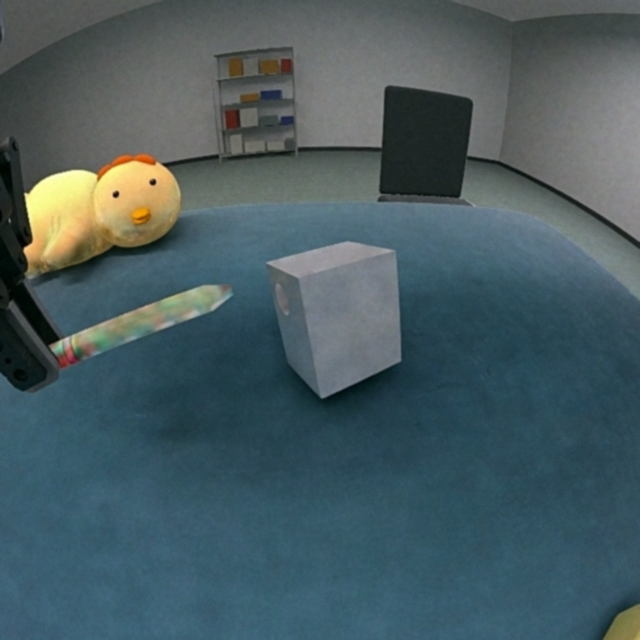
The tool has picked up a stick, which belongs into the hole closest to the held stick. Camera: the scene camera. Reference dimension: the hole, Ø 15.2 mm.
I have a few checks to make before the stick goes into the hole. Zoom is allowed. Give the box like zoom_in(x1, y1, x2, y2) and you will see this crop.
zoom_in(150, 180, 350, 380)
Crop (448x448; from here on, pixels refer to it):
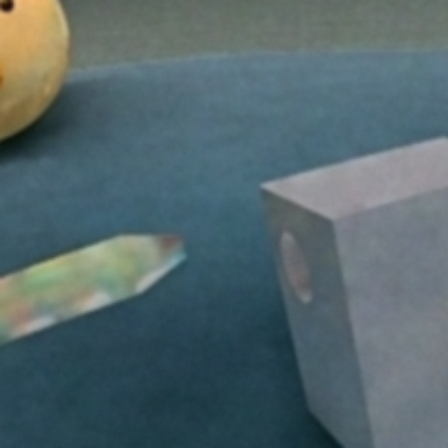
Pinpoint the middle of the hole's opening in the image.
[295, 267]
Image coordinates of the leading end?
[183, 246]
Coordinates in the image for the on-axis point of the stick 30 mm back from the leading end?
[37, 297]
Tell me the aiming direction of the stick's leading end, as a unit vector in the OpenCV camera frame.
[0.87, -0.33, 0.36]
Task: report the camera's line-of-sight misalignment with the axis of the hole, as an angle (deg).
73.4°
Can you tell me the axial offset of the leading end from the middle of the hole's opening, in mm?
21.1 mm
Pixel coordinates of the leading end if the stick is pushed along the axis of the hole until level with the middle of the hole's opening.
[283, 215]
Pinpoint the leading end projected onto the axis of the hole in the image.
[198, 299]
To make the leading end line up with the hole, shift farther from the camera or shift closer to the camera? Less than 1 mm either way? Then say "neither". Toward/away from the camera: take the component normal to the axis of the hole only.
Farther
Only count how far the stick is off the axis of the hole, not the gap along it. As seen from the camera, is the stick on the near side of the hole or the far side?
near
